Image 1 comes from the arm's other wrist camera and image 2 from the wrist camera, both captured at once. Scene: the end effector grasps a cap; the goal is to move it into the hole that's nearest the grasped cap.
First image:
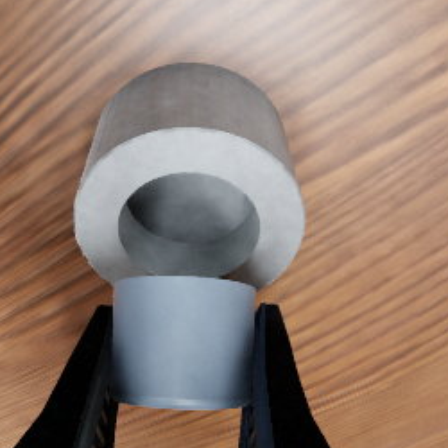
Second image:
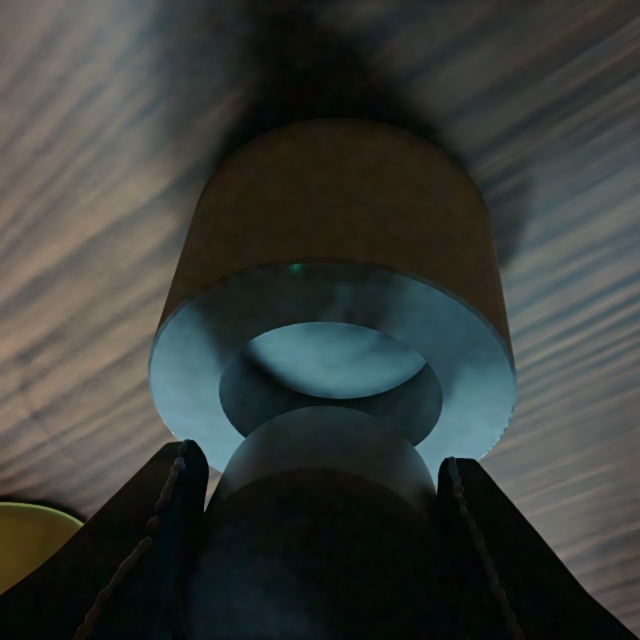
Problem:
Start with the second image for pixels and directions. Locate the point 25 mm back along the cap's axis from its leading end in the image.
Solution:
[316, 604]

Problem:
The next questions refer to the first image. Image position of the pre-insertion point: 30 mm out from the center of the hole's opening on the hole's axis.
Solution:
[187, 320]

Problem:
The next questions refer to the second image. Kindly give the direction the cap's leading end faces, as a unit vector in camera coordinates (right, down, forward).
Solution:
[0.06, -0.15, 0.99]

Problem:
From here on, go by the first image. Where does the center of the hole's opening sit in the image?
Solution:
[188, 231]

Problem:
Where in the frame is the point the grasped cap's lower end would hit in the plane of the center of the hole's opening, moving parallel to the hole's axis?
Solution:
[186, 230]

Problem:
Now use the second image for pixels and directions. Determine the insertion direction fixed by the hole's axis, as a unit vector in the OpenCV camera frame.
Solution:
[0.07, -0.69, 0.72]

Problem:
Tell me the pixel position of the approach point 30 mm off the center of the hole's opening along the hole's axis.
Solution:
[317, 572]

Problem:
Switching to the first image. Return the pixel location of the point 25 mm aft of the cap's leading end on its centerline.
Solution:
[179, 398]

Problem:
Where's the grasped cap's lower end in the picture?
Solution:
[184, 288]

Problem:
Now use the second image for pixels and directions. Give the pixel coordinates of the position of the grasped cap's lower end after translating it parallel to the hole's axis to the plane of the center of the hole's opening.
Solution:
[334, 403]

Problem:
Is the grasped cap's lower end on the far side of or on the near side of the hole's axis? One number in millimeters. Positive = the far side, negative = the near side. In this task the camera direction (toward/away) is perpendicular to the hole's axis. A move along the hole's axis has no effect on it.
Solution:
0.3

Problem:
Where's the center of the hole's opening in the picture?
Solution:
[329, 402]

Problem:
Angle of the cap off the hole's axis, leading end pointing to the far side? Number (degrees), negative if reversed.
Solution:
35

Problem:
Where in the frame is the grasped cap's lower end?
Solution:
[326, 513]

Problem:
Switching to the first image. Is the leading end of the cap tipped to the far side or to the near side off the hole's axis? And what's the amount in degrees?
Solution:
near side, 35°

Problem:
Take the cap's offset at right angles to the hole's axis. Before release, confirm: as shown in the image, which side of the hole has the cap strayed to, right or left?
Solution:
Left

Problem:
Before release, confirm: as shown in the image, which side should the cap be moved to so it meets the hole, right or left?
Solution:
Right
